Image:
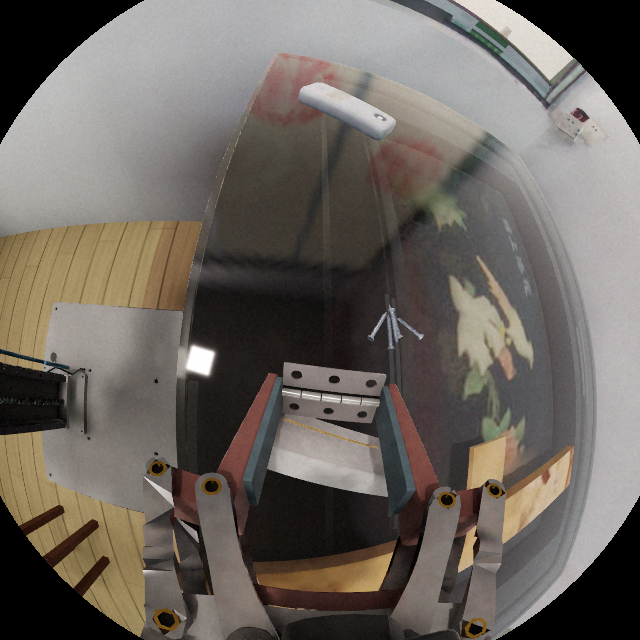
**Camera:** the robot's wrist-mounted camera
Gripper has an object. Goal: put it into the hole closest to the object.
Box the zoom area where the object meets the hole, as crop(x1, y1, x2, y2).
crop(210, 350, 390, 530)
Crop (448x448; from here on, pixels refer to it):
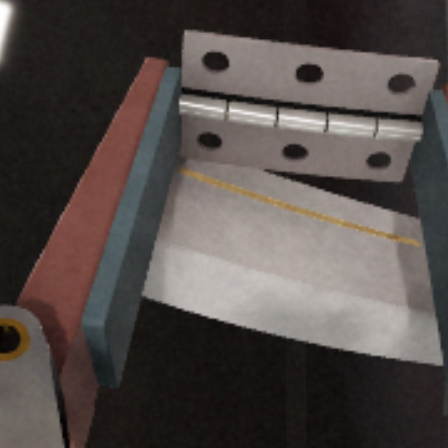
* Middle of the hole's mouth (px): [306, 212]
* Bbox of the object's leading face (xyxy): [178, 153, 402, 182]
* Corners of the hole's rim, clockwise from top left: [202, 175], [400, 236], [401, 241], [202, 180]
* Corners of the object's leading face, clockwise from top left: [179, 153], [401, 179], [402, 182], [178, 157]
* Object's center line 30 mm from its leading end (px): [311, 60]
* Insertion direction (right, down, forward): [-0.41, 0.89, 0.21]
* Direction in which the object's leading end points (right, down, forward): [-0.11, 0.91, 0.39]
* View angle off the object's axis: 45 deg
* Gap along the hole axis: 8.7 mm
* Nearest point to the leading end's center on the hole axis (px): [324, 184]
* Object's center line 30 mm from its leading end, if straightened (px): [355, 58]
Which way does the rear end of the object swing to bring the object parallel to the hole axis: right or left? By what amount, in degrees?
Right, 13 deg
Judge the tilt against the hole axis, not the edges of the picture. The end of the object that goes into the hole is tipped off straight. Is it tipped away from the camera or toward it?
away
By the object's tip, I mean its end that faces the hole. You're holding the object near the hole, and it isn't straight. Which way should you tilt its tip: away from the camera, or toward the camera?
toward
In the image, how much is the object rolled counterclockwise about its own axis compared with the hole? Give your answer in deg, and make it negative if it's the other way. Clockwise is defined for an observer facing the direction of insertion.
-3
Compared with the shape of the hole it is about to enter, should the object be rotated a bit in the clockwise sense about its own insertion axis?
No
